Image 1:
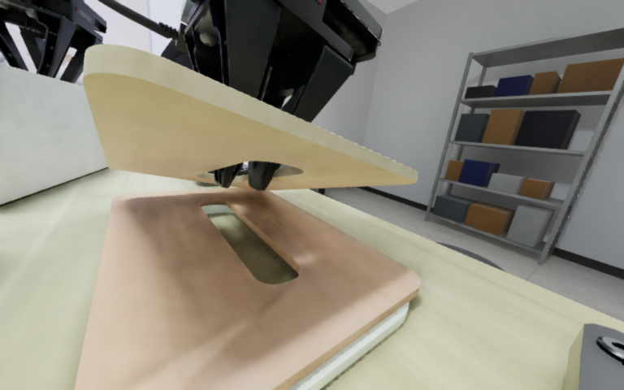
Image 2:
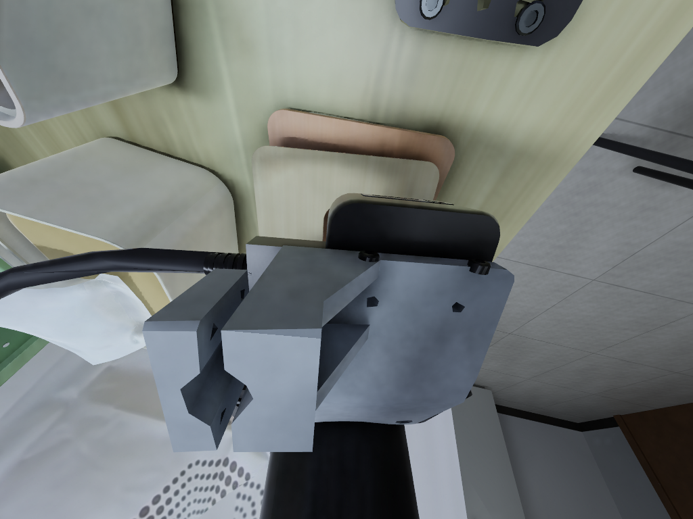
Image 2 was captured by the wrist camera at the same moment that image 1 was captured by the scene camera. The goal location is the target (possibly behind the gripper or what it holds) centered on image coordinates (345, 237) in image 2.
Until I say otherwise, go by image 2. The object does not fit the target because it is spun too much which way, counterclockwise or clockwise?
counterclockwise
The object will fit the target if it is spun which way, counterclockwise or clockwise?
clockwise
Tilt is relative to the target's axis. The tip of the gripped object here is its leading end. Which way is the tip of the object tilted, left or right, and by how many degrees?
Left, 9 degrees
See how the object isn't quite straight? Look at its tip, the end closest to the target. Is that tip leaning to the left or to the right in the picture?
Left
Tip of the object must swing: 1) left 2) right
2
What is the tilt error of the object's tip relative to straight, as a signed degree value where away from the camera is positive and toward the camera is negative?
+17°
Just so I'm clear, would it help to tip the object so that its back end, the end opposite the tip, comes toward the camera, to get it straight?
No
